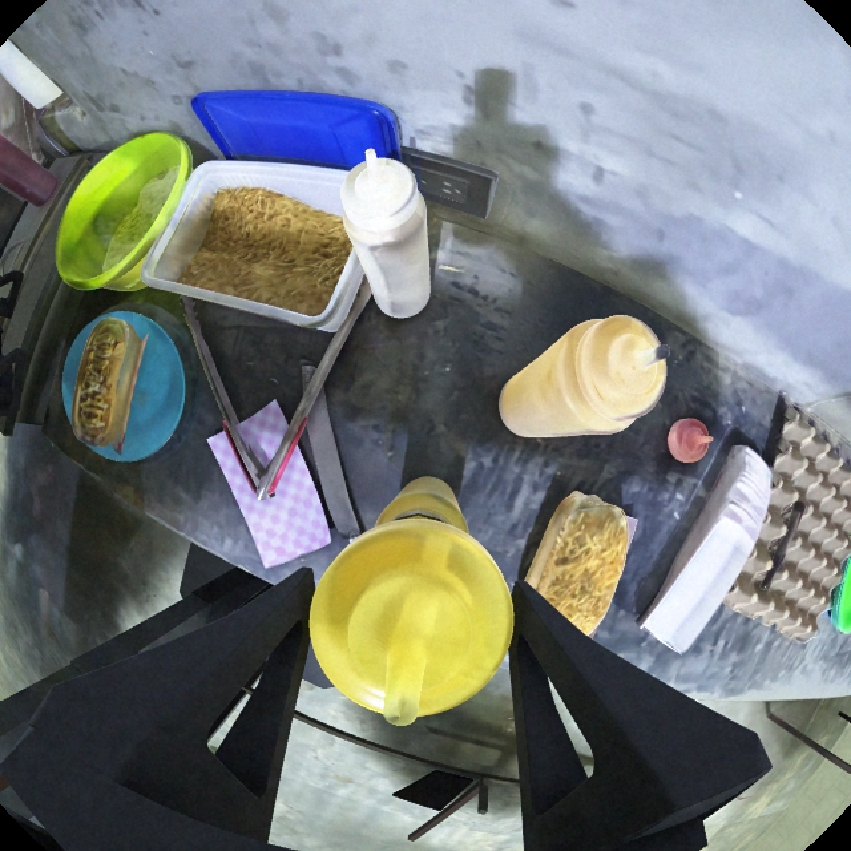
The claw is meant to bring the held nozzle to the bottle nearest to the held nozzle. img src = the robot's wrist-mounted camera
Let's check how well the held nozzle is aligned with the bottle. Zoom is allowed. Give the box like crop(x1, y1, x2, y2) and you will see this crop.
crop(230, 410, 620, 800)
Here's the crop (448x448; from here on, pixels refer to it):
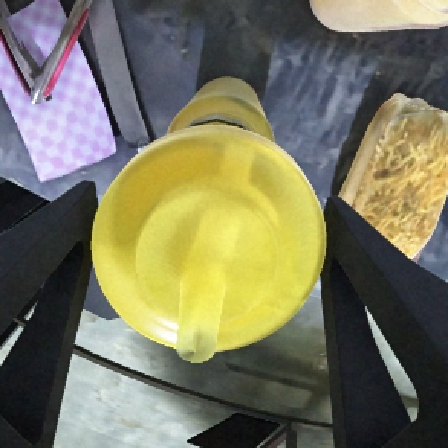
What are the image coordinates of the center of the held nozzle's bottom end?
(209, 231)
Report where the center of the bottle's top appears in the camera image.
(216, 167)
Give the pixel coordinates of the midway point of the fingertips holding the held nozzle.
(209, 211)
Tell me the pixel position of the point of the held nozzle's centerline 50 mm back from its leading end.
(198, 337)
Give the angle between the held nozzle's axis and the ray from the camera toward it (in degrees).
20°
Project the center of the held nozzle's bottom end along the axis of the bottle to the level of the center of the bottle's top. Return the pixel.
(223, 140)
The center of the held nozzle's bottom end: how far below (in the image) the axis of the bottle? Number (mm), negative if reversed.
-14.4
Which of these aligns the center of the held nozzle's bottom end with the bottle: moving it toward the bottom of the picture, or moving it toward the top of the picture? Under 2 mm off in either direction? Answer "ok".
Down
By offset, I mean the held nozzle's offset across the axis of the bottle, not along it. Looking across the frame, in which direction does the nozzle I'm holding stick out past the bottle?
To the right.
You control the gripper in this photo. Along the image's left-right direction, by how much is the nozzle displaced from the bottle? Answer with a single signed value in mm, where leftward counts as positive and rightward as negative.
-3.7 mm
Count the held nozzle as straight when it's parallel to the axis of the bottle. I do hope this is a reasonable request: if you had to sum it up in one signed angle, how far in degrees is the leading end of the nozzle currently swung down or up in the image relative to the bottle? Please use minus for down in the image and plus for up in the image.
-4°
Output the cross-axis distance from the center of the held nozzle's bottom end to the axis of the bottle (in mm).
14.8 mm
